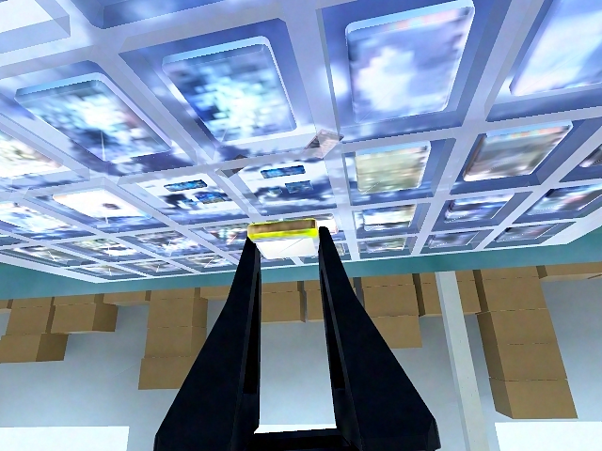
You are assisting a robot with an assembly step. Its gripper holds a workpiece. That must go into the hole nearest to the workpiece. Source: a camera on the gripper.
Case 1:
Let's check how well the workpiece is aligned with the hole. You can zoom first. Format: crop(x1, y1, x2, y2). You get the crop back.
crop(180, 80, 360, 260)
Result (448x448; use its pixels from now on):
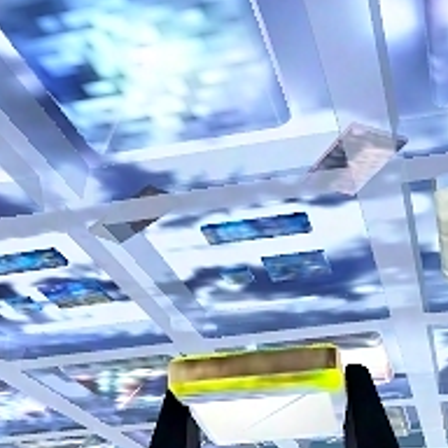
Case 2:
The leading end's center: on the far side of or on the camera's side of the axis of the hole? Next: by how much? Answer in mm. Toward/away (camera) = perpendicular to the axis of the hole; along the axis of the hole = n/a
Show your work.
Leading end at (268, 384), hole at (266, 277)
Gap along the axis ≈ 15.8 mm
Pushed straight in, it lands at (265, 298)
Its miss has a component of 21.0 px away from the camera
Scale that way ≈ 2.5 px/mm
Offset = 21.0 / 2.5 = 8.4 mm
So: Far side, 8.4 mm
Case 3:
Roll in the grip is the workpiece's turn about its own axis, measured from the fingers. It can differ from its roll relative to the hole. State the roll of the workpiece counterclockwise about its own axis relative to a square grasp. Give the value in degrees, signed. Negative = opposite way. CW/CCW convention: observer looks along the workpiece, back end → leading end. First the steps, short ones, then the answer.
Across its leading end, its midline runs from (191, 391) to (346, 377)
Square in the fingers, that would run from (189, 388) to (346, 381)
So it's rolled about 7° counterclockwise
So: 7
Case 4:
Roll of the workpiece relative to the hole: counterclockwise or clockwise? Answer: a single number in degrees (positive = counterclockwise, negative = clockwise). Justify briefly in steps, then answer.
Across its leading end, its midline runs from (191, 391) to (346, 377)
Matched to the hole, that would run from (193, 393) to (345, 375)
So it's rolled about 5° clockwise
So: -5
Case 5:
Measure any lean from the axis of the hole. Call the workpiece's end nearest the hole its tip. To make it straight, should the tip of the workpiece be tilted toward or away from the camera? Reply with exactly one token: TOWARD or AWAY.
TOWARD
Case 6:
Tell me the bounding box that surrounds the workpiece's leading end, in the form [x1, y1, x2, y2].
[165, 340, 352, 419]
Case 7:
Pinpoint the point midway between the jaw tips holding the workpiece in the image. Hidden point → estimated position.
(268, 384)
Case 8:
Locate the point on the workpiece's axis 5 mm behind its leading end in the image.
(269, 413)
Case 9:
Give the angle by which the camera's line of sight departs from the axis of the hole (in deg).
64°
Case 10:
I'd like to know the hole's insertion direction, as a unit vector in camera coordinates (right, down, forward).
[-0.04, -0.94, 0.34]
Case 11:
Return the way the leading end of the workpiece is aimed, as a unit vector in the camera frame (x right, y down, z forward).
[-0.05, -0.93, 0.37]
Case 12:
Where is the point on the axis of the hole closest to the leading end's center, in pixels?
(268, 367)
